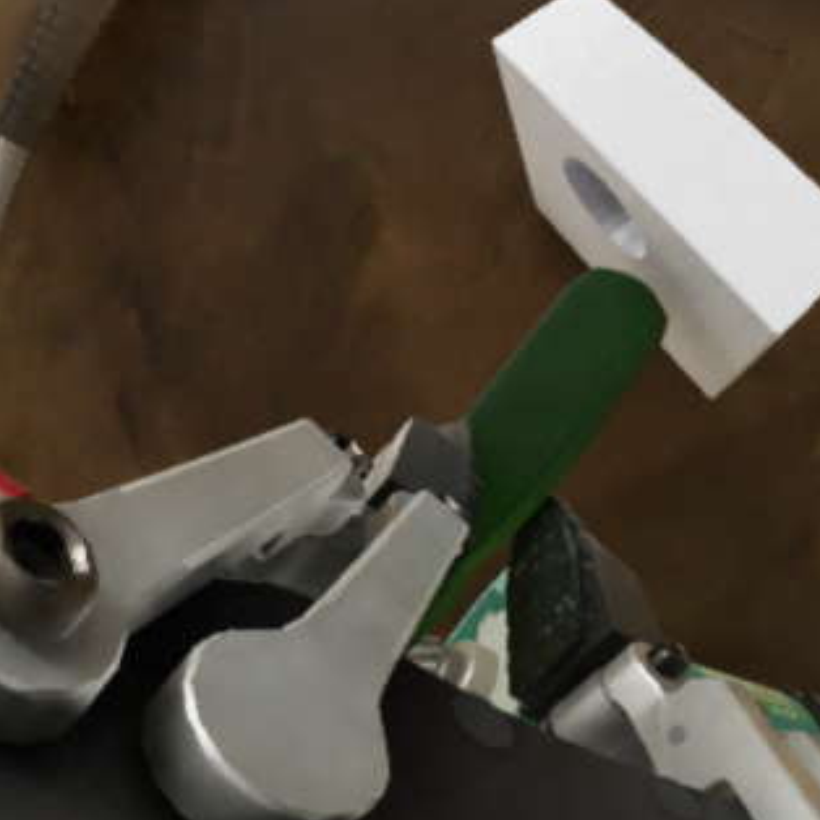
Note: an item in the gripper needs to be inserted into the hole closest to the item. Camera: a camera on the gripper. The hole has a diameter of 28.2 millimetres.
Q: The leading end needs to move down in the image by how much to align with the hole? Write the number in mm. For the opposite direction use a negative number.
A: -18.9
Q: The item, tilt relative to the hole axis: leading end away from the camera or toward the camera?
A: away
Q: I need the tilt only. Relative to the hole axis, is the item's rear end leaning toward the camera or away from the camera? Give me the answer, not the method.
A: toward
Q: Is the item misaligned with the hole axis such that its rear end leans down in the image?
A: yes
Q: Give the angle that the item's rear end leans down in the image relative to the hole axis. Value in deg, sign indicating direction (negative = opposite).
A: +11
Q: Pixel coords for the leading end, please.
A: [636, 289]
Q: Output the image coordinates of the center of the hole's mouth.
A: [602, 207]
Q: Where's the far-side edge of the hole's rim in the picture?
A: [593, 219]
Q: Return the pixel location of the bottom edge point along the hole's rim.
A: [643, 257]
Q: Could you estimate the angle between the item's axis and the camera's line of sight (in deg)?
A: 68°
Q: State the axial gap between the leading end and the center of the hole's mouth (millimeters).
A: 5.5 mm
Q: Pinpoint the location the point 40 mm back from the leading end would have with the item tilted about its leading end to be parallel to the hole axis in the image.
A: [494, 404]
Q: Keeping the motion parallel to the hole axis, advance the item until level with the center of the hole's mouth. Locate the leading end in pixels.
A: [654, 274]
